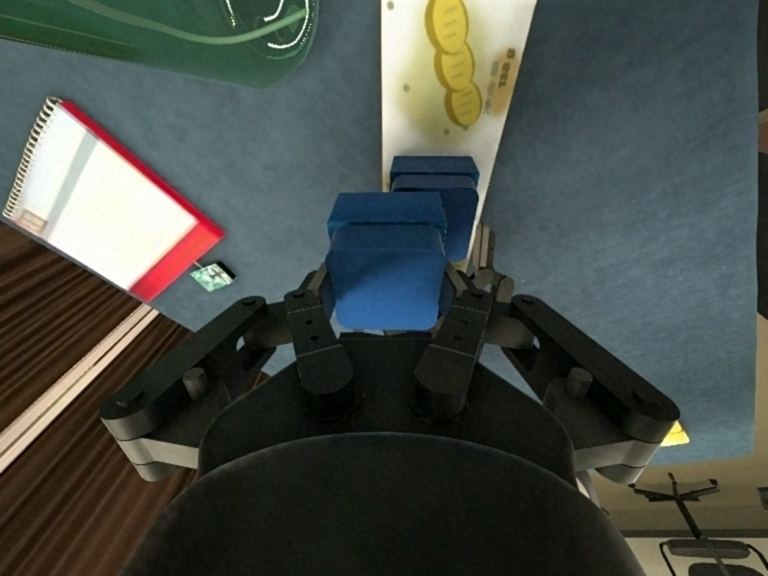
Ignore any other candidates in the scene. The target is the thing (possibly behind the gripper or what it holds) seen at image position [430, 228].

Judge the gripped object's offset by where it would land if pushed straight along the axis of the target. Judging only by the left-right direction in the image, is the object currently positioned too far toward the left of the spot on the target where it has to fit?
Yes
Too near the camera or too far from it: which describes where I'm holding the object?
Too far from it.
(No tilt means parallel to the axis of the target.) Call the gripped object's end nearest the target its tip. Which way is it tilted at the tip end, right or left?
left
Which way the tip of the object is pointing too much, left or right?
It points too much to the left.
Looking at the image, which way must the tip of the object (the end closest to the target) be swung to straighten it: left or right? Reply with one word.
right
